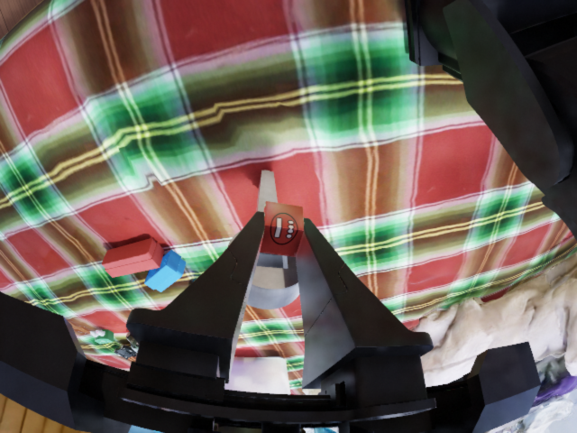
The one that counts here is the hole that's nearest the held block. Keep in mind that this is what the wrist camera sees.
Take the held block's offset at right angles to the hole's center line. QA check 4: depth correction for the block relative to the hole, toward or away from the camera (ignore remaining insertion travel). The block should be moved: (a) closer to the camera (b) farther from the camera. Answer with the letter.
b
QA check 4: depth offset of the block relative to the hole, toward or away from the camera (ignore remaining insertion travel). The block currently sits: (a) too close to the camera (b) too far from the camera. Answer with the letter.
a
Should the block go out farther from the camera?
Yes
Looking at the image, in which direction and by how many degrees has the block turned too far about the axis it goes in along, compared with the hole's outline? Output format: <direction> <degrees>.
clockwise 3
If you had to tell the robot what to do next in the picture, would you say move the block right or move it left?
I'd say move it left.
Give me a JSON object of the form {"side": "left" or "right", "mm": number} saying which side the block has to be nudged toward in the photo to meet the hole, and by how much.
{"side": "left", "mm": 2.4}
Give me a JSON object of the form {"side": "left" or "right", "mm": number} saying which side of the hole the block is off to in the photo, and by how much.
{"side": "right", "mm": 2.4}
